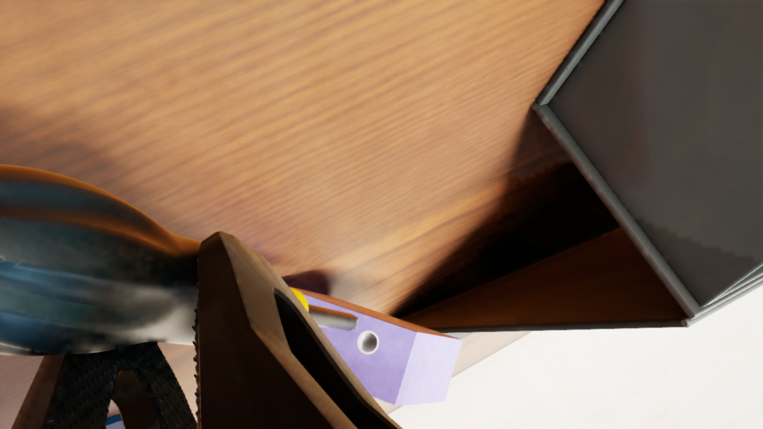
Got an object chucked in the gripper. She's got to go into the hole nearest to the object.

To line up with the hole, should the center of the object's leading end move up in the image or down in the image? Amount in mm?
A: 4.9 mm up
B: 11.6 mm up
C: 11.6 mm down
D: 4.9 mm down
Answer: D

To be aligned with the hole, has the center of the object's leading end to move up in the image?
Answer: no

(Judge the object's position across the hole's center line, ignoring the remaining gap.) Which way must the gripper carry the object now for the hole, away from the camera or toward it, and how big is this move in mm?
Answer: Away from the camera, 4.0 mm.

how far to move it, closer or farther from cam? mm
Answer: farther, 4.0 mm

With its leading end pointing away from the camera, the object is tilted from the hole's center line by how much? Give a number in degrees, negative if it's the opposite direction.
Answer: 5.0

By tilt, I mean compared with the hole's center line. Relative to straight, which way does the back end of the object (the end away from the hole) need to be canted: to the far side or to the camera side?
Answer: Far side
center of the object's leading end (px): (355, 323)
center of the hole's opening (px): (368, 342)
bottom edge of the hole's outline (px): (366, 352)
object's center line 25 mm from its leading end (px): (323, 317)
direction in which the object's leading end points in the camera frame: [0.29, 0.20, 0.94]

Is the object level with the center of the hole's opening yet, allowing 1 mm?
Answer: no
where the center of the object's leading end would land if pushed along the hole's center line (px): (382, 328)
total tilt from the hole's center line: 5.0°
